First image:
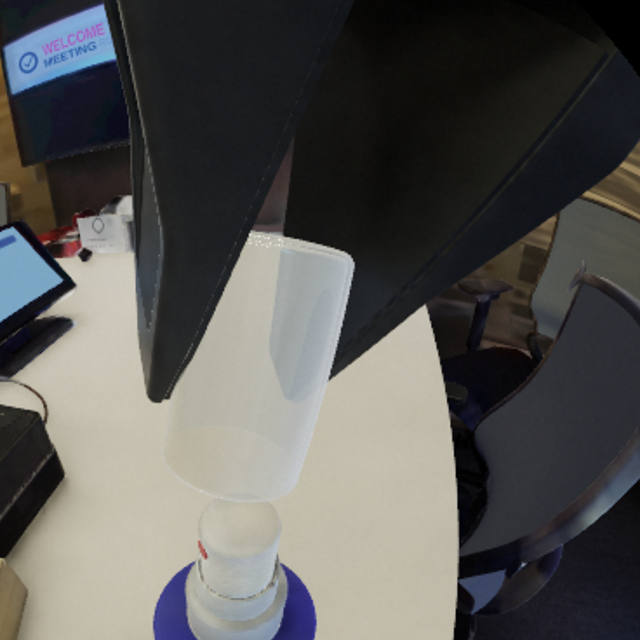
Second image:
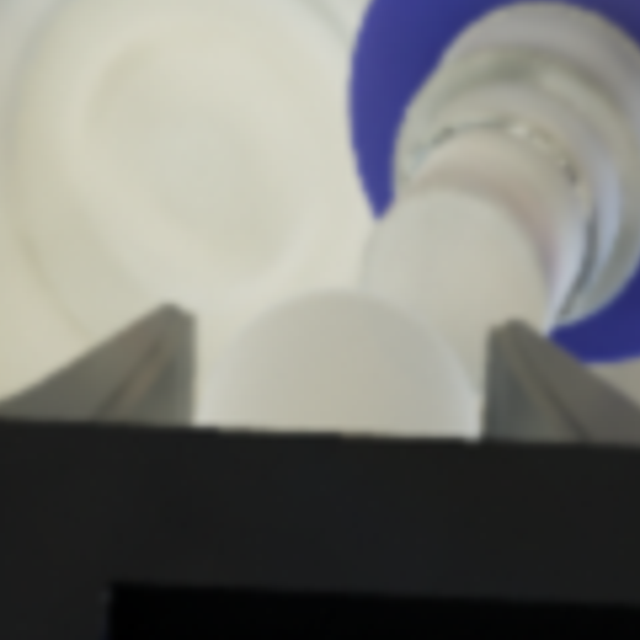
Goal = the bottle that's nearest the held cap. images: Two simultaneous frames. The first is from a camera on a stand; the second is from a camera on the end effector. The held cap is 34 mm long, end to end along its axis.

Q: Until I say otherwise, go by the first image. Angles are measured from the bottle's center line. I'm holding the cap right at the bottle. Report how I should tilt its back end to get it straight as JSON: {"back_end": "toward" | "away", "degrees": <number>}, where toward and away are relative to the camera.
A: {"back_end": "toward", "degrees": 13}
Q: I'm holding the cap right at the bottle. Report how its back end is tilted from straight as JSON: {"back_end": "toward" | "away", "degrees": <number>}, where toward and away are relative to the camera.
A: {"back_end": "away", "degrees": 13}
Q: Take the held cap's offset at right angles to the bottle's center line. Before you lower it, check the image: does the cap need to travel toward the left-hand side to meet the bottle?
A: No
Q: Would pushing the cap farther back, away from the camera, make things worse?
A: No
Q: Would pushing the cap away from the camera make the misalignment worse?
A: No
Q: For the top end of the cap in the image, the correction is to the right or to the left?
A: left
